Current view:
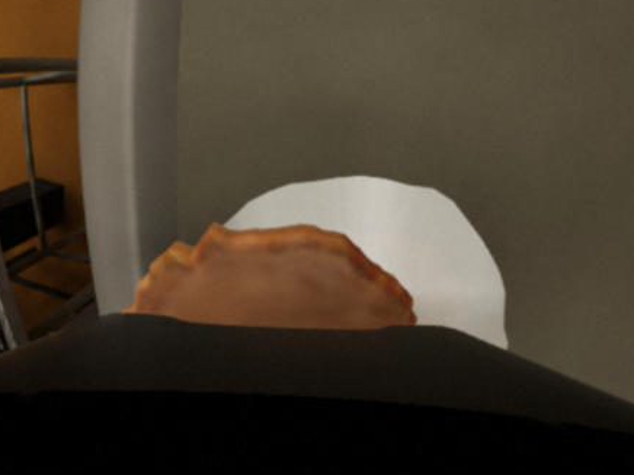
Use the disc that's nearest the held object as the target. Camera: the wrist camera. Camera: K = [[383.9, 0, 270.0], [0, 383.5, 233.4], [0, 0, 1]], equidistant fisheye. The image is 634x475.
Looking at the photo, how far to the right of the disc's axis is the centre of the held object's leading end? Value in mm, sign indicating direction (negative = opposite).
-28.0
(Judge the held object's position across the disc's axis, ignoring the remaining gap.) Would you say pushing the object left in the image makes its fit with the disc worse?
Yes
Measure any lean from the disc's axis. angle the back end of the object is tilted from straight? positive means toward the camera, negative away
-15°
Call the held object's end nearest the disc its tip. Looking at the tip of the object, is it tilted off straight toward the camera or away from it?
Toward
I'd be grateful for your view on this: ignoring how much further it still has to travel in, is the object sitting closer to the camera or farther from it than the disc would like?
closer
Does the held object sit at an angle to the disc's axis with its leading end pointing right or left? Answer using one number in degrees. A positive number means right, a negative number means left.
-15
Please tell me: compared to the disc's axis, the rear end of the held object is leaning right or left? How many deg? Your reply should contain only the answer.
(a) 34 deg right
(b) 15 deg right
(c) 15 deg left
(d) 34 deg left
b
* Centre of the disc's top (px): x=349, y=336
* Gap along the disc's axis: 30.9 mm
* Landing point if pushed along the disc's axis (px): x=289, y=290
